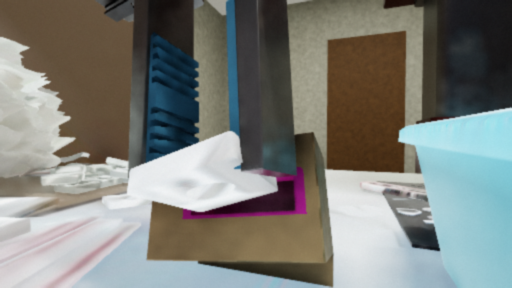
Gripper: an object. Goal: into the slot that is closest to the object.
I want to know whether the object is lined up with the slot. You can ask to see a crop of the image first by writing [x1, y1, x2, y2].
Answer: [170, 80, 360, 270]
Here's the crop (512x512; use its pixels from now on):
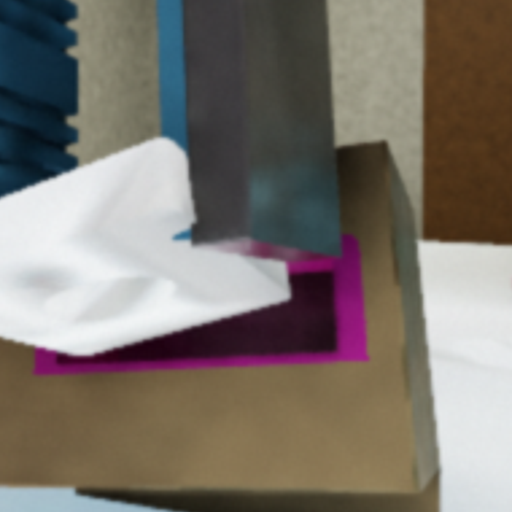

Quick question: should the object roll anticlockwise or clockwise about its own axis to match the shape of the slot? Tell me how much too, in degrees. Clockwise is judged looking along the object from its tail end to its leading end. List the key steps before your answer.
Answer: Across its leading end, its midline runs from (177, 274) to (181, 329)
Matched to the slot, that would run from (181, 273) to (177, 330)
So it's rolled about 9° anticlockwise
Answer: 9 degrees clockwise

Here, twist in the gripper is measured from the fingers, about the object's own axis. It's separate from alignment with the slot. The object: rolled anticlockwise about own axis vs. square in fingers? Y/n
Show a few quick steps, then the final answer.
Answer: Across its leading end, its midline runs from (177, 274) to (181, 329)
Square in the fingers, that would run from (181, 273) to (177, 330)
So it's rolled about 11° anticlockwise
Answer: Yes

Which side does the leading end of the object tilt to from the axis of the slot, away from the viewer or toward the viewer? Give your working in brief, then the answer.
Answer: If it were straight, the object would be seen about 24° from end-on
It's seen about 35° from end-on
Its tail end leans 35 - 24 = 11° away from the viewer, so its leading end points toward the viewer
Answer: Toward

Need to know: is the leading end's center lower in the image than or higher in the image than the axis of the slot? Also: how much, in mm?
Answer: 0.4 mm higher

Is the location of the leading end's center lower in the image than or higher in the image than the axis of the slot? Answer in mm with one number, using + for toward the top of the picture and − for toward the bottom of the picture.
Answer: +0.4
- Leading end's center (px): (179, 301)
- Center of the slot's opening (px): (187, 307)
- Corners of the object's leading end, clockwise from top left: (80, 304), (285, 241), (295, 298), (81, 357)
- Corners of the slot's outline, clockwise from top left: (61, 268), (331, 243), (338, 352), (55, 365)
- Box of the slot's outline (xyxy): [55, 243, 338, 365]
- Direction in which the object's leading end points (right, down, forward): [0.46, 0.38, 0.80]
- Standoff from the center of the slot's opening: 3.0 mm
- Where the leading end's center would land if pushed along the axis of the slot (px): (188, 304)
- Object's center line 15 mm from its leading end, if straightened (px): (123, 283)
